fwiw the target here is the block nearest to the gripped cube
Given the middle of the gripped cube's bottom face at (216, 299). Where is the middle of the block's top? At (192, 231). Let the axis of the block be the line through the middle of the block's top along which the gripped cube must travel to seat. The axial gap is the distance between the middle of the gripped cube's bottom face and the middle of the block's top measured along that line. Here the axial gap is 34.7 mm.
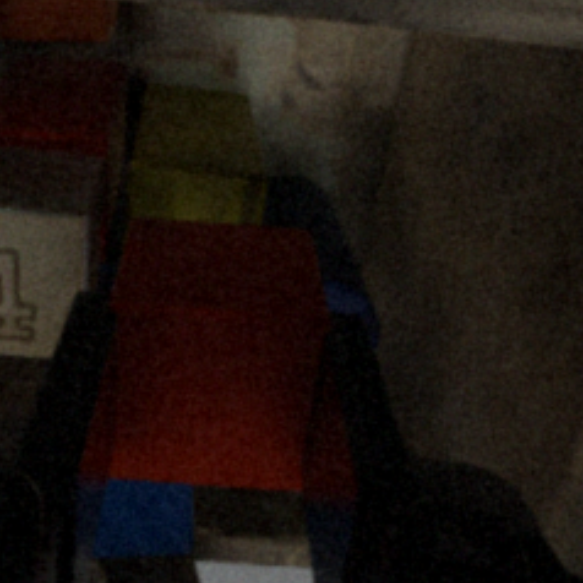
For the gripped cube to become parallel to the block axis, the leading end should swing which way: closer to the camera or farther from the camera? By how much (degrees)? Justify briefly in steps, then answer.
If it were straight, the gripped cube would be seen about 32° from end-on
It's seen about 31° from end-on
Its tail end leans 32 - 31 = 1° closer to the camera, so its leading end points farther from the camera
Answer: closer, 1°
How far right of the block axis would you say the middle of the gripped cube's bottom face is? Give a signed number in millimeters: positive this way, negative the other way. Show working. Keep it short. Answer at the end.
Leading end at (216, 299), block at (192, 231)
Gap along the axis ≈ 34.7 mm
Pushed straight on, it lands at (211, 207)
Its miss has a component of 19.4 px right
Scale that way ≈ 4.85 px/mm
Offset = 19.4 / 4.85 = 4.0 mm
Answer: 4.0
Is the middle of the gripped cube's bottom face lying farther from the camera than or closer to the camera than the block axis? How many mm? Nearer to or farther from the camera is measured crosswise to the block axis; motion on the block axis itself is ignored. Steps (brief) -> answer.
Leading end at (216, 299), block at (192, 231)
Gap along the axis ≈ 34.7 mm
Pushed straight on, it lands at (211, 207)
Its miss has a component of 23.2 px closer to the camera
Scale that way ≈ 4.35 px/mm
Offset = 23.2 / 4.35 = 5.3 mm
Answer: closer, 5.3 mm
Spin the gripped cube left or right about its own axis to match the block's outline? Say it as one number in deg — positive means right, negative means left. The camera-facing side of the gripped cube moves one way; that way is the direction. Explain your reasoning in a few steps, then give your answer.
Across its leading end, its midline runs from (129, 292) to (302, 305)
Matched to the block, that would run from (129, 288) to (301, 309)
So it's rolled about 3° left
Answer: 3
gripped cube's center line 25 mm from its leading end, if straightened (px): (221, 398)
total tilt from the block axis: 3°
